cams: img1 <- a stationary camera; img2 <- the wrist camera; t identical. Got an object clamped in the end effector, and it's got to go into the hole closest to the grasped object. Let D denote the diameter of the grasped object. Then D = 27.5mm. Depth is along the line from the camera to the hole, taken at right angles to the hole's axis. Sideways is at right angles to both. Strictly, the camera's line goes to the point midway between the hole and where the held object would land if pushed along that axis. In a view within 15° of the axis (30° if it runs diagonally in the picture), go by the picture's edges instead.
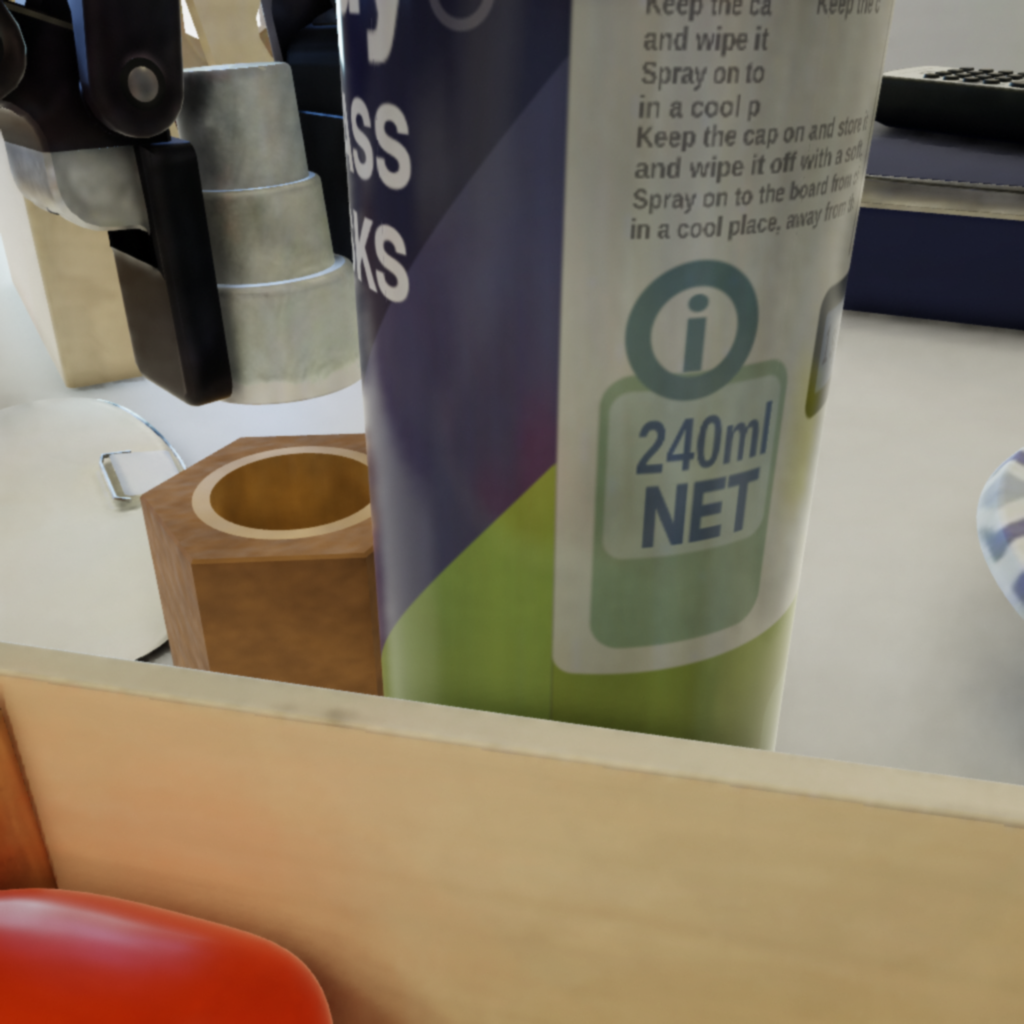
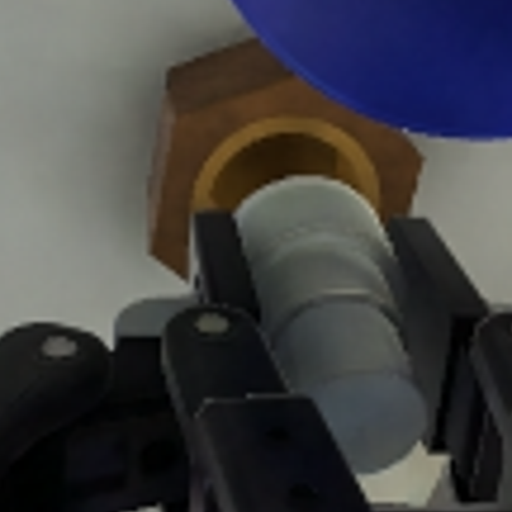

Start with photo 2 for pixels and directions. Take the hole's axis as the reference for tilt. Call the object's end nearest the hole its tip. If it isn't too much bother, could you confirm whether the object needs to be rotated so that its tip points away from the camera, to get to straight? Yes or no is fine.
Yes
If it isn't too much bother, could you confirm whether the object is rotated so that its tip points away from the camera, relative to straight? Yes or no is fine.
No
